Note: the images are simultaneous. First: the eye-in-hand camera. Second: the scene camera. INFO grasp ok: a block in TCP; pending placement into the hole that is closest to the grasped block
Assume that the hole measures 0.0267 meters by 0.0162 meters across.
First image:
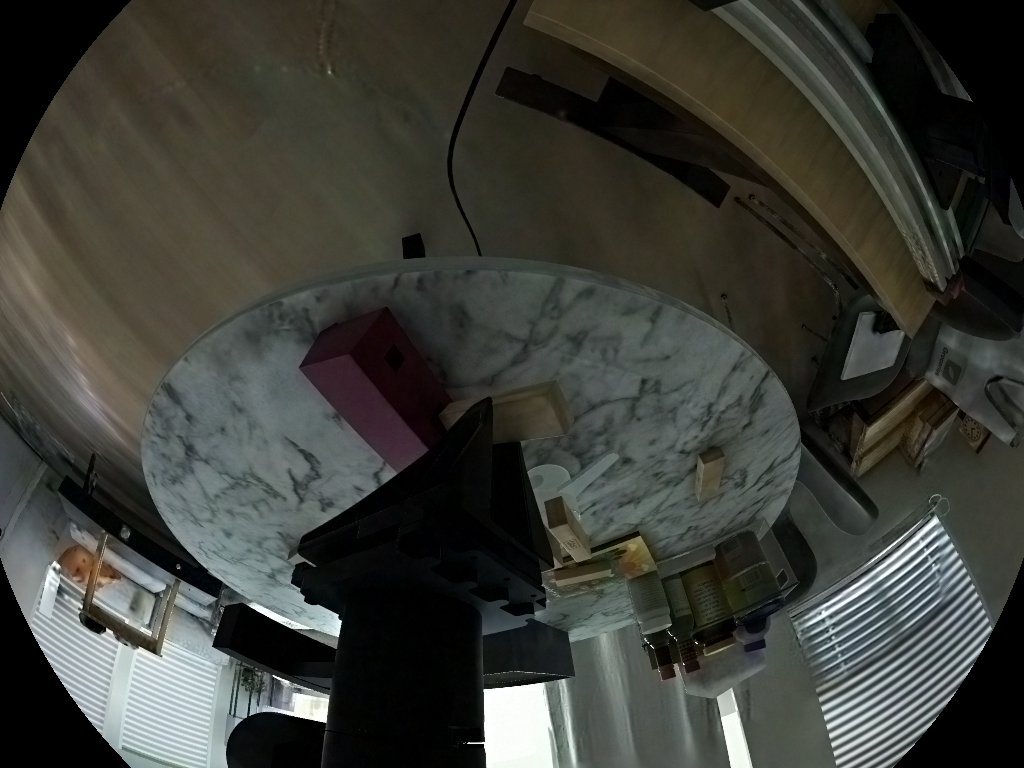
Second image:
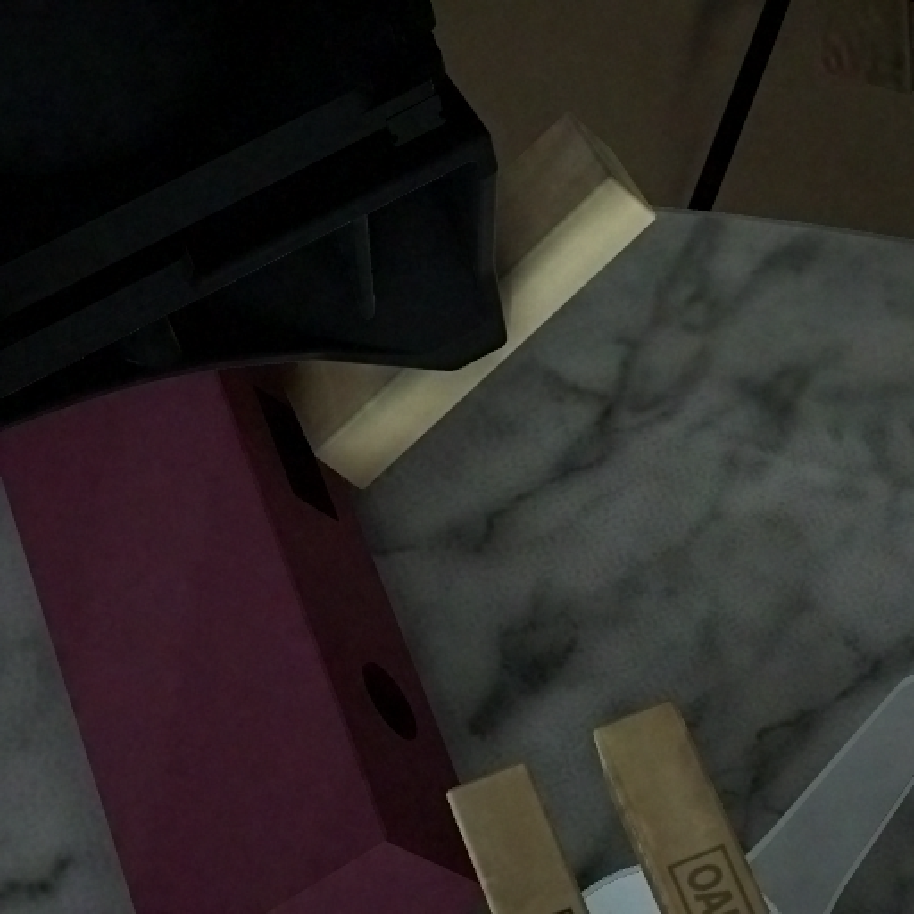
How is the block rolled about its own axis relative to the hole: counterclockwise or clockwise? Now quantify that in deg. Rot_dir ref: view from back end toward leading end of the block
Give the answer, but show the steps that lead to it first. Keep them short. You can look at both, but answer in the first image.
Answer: Across its leading end, its midline runs from (443, 408) to (463, 441)
Matched to the hole, that would run from (440, 412) to (465, 437)
So it's rolled about 15° clockwise
Final answer: clockwise, 15°
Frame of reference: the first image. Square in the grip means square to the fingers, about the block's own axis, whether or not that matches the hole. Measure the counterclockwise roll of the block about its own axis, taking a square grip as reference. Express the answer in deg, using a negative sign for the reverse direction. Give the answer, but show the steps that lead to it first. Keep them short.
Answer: Across its leading end, its midline runs from (443, 408) to (463, 441)
Square in the fingers, that would run from (441, 412) to (465, 438)
So it's rolled about 13° clockwise
Final answer: -13
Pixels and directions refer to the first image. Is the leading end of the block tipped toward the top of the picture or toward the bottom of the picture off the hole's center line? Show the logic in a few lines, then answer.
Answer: Leading end at (453, 425)
50 mm back along its center line: (519, 414)
If it were straight, that would be at (527, 421)
The difference has a component of 6.8 px toward the top of the picture
At about 1.88 px/mm, that's 6.8 / 1.88 = 3.6 mm
Its back end leans asin(3.6 / 50) = 4° that way, so its leading end points toward the bottom of the picture
Final answer: down
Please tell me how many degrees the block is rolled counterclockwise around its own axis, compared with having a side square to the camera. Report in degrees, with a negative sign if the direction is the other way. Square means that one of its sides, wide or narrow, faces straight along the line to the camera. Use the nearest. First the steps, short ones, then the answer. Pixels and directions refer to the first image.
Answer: Across its leading end, its midline runs from (443, 408) to (463, 441)
Square to the camera, that would run from (450, 405) to (456, 445)
So it's rolled about 30° counterclockwise
Final answer: 30
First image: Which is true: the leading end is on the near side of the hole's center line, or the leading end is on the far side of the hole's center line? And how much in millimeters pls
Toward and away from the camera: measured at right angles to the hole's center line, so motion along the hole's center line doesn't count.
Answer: near side, 0.1 mm
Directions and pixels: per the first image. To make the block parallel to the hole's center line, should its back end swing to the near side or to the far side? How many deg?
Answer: far side, 9°
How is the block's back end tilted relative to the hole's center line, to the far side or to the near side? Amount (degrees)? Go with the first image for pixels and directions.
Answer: near side, 9°
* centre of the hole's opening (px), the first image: (446, 425)
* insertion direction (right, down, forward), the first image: [-0.88, 0.10, 0.46]
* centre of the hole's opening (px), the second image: (296, 453)
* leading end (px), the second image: (320, 436)
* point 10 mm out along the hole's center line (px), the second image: (338, 425)
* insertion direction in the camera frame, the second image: [-0.81, 0.52, 0.28]
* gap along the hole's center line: 5.8 mm
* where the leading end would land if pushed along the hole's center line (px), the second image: (295, 452)
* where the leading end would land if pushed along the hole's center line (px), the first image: (446, 425)
